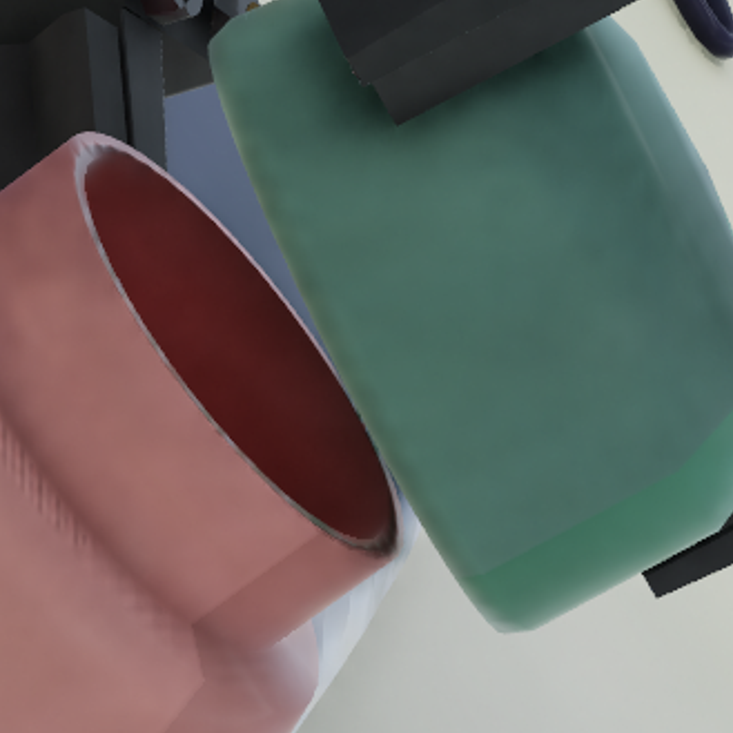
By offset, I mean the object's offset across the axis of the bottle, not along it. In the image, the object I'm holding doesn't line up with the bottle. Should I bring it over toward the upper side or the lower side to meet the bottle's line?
upper

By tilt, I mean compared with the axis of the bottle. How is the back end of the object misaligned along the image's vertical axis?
Tilted down

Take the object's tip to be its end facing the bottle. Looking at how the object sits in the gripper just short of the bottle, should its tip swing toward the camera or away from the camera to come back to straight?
Its tip should swing 8° away from the camera.

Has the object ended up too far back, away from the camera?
Yes
